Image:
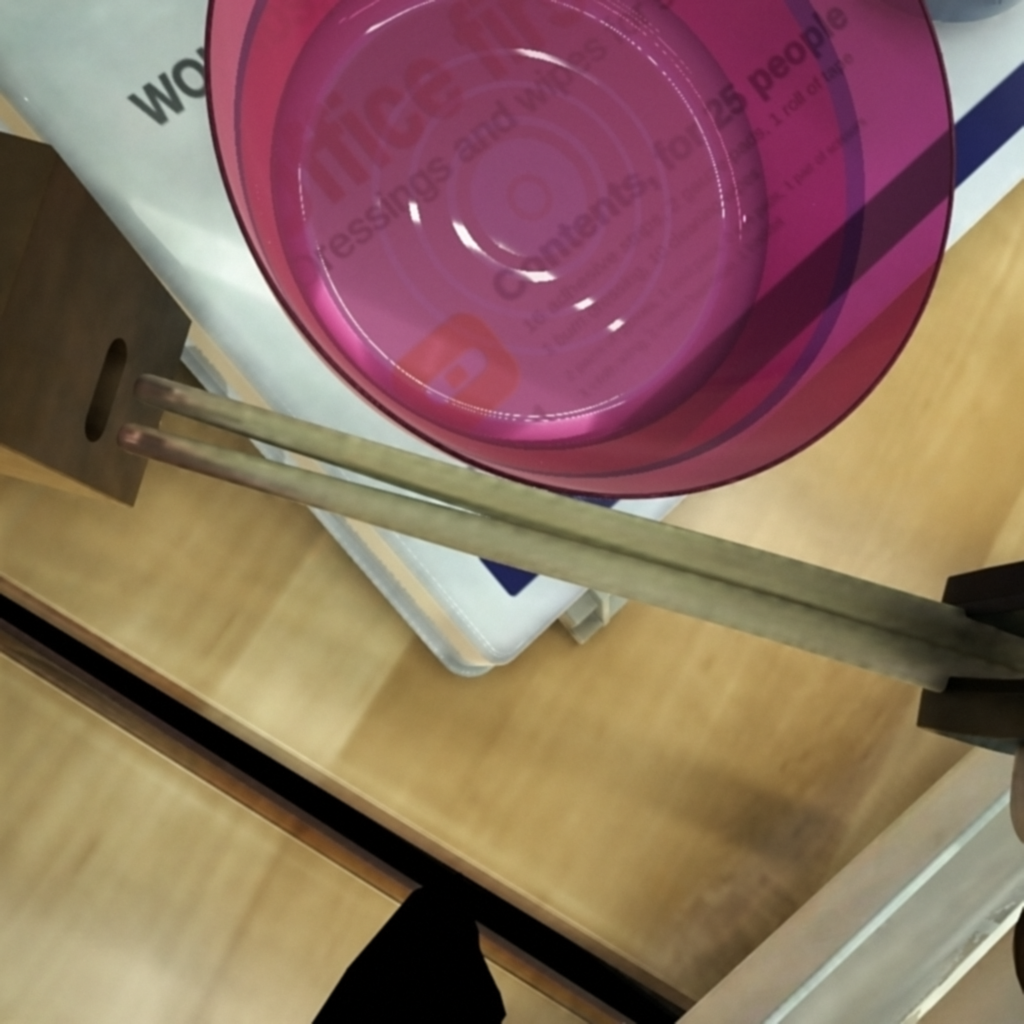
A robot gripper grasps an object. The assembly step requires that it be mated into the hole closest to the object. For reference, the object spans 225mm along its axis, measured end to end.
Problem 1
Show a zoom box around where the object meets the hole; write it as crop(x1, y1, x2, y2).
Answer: crop(0, 100, 490, 590)
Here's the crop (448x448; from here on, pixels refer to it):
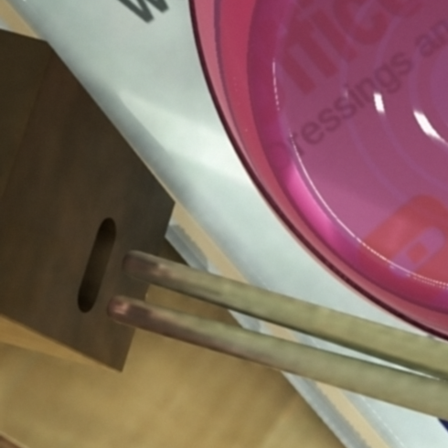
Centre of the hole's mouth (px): (97, 265)
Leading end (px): (116, 283)
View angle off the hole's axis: 71°
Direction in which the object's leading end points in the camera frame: [-0.96, -0.28, -0.05]
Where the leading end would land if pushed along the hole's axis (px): (70, 270)
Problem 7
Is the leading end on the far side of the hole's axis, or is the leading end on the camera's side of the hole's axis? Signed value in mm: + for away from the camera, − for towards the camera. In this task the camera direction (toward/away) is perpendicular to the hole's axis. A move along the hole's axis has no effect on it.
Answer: -9.9
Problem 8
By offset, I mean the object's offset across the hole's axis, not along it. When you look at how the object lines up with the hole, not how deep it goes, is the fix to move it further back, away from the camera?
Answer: Yes
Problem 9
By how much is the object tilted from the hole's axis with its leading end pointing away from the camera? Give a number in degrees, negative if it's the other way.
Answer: -3
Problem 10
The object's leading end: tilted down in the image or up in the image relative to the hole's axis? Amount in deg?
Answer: Up, 1°
